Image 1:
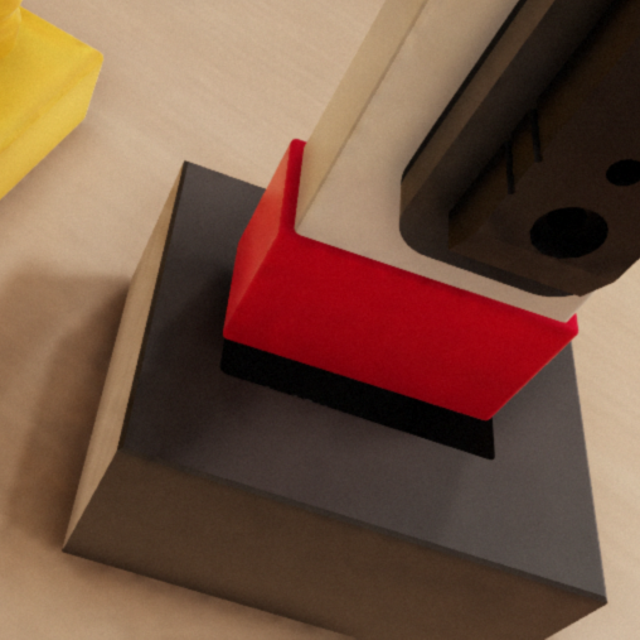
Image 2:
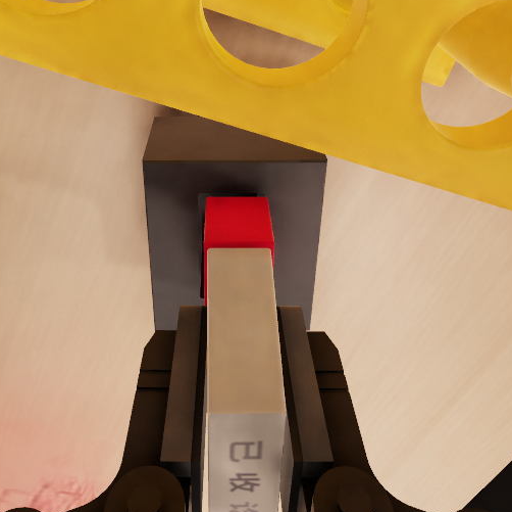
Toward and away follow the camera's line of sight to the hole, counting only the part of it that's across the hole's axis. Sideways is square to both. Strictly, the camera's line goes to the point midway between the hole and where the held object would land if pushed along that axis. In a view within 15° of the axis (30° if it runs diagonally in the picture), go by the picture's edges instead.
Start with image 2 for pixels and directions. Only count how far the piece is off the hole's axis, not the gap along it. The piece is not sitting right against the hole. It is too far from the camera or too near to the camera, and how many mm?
Too near to the camera, by 2.3 mm.

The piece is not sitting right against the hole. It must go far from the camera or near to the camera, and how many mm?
Far from the camera, by 2.3 mm.

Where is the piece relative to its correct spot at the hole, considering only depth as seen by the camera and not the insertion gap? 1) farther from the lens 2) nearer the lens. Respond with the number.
2

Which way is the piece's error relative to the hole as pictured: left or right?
Right
